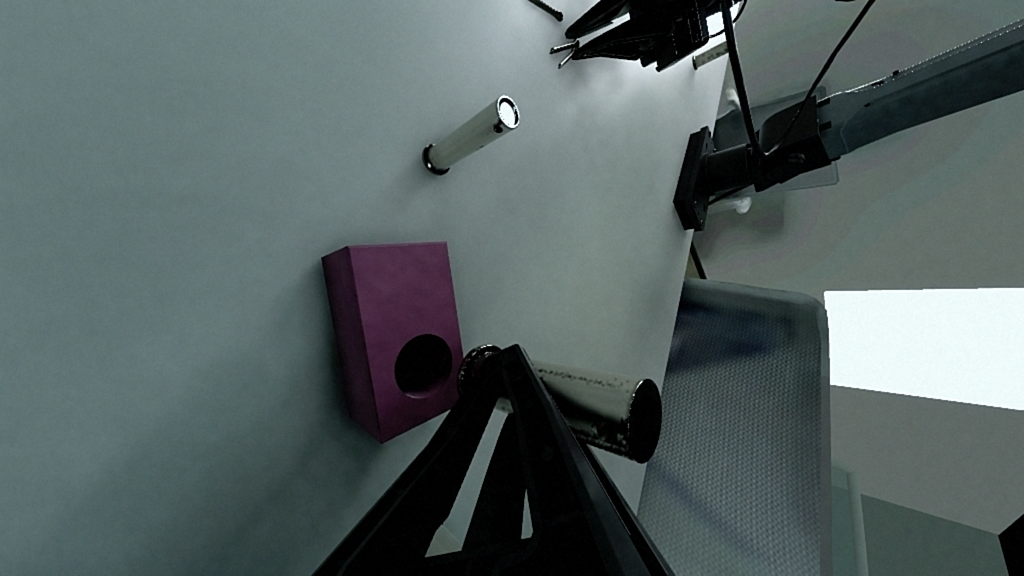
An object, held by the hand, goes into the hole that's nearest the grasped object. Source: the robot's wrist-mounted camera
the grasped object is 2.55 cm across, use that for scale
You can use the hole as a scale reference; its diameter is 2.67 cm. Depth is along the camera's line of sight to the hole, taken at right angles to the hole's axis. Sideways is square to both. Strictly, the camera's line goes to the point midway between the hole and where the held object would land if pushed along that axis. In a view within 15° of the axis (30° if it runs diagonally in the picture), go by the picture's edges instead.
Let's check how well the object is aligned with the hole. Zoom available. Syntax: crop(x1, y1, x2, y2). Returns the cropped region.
crop(380, 210, 740, 570)
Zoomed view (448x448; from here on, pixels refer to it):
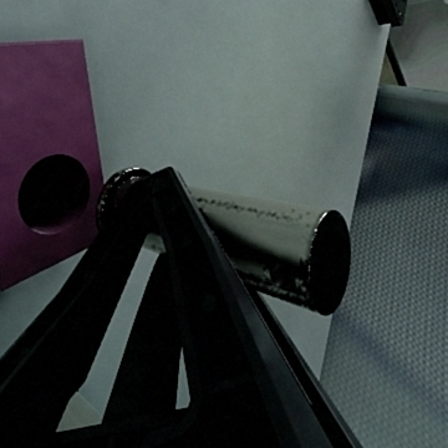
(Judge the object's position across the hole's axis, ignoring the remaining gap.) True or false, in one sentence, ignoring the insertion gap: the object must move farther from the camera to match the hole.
False, it must not move farther from the camera.
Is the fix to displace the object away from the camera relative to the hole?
No
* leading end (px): (128, 207)
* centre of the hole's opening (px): (56, 193)
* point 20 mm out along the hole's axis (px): (89, 203)
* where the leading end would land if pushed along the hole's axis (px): (88, 196)
